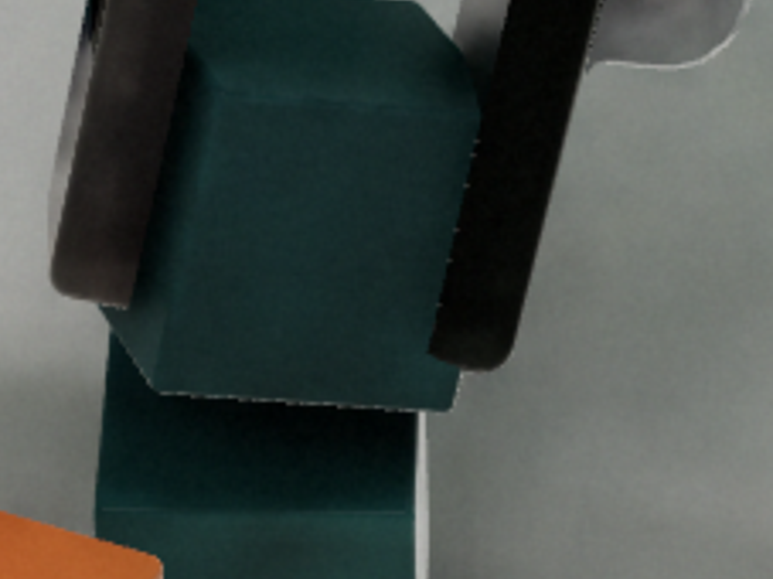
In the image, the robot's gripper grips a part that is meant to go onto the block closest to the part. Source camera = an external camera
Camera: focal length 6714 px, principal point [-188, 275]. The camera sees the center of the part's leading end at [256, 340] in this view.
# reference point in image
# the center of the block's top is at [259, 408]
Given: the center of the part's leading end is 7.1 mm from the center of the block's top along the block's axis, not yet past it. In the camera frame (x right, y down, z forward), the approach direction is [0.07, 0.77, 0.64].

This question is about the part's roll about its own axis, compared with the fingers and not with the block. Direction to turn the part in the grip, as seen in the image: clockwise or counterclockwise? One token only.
clockwise

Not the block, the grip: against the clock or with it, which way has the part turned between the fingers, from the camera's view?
against

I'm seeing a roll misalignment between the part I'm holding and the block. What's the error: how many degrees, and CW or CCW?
18° CCW

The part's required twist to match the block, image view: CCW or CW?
CW

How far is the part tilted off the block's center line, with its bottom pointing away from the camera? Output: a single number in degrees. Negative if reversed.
-19

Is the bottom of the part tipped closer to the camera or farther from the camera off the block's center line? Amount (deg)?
Closer, 19°

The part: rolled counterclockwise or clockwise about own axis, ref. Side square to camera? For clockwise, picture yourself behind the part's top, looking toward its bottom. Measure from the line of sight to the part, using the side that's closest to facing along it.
Counterclockwise

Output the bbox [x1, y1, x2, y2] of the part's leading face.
[63, 265, 455, 417]

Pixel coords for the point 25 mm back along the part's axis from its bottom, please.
[320, 50]

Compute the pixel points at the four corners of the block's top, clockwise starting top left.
[109, 304], [425, 305], [417, 516], [89, 514]

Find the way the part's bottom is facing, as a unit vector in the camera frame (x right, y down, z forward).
[-0.18, 0.91, 0.36]

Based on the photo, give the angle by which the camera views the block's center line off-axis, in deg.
49°

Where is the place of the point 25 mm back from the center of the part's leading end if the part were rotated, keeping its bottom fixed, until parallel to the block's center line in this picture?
[246, 95]

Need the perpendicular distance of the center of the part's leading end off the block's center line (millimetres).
0.1 mm
